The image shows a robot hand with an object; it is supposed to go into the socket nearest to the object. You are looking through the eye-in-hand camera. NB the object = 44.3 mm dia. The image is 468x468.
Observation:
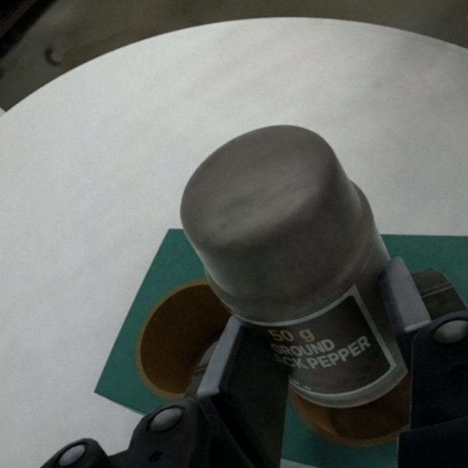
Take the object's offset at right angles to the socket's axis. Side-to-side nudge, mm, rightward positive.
1 mm

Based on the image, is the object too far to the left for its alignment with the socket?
Yes

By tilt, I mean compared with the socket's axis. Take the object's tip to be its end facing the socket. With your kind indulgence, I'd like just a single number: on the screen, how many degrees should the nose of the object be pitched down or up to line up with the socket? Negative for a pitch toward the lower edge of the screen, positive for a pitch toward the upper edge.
+2°

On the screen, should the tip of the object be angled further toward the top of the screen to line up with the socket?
Yes

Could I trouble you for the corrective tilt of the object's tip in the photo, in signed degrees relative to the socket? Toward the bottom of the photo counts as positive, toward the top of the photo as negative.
-2°

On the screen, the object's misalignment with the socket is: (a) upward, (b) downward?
(a) upward
